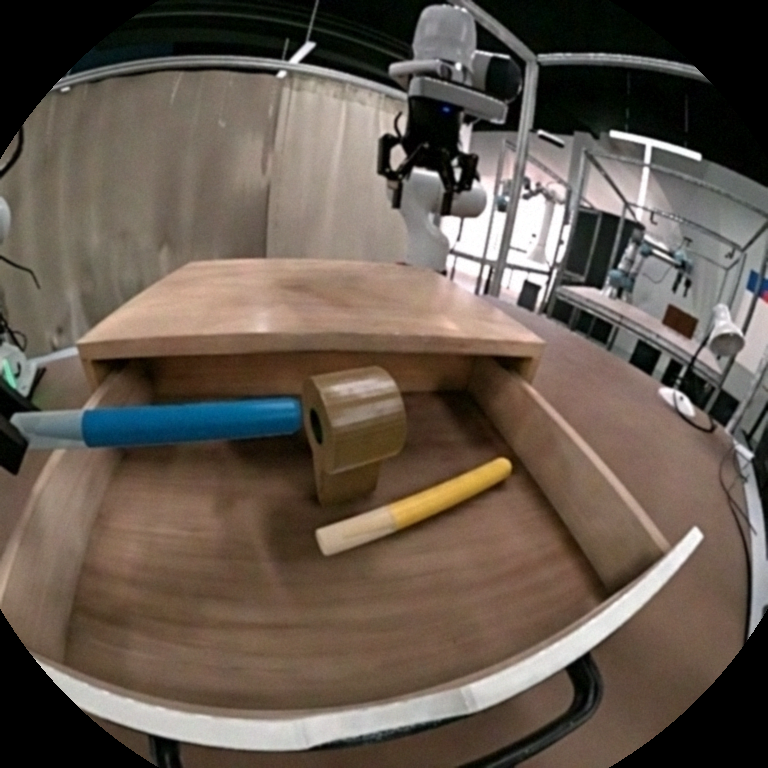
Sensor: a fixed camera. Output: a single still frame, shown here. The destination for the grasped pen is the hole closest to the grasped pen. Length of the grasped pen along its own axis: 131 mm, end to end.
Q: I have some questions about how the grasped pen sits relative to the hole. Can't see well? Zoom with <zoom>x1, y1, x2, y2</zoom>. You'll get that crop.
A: <zoom>180, 290, 380, 490</zoom>
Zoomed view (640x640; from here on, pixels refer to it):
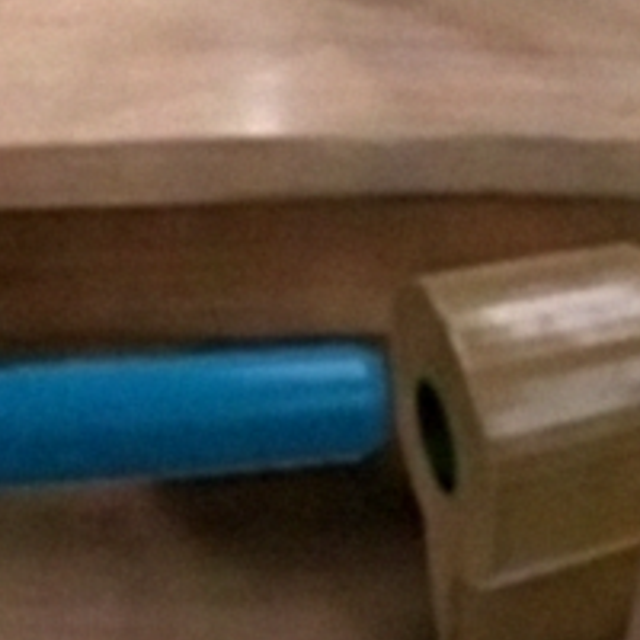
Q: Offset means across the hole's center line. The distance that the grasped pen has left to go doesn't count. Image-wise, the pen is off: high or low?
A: High
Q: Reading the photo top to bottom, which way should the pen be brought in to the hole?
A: Toward the bottom
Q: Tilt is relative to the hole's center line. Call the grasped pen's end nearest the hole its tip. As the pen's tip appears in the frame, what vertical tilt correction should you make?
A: Tip tilted up
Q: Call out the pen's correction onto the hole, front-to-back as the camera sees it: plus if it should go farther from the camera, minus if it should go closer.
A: +10.8 mm
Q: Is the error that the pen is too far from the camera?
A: No
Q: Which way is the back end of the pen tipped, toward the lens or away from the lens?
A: Toward the lens
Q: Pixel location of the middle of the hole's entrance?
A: (435, 436)
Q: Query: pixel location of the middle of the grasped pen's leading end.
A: (380, 398)
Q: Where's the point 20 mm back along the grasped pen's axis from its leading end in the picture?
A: (232, 410)
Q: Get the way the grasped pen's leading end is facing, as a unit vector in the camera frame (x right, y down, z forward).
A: [0.84, -0.04, 0.54]
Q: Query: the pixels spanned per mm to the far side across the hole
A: 1.7
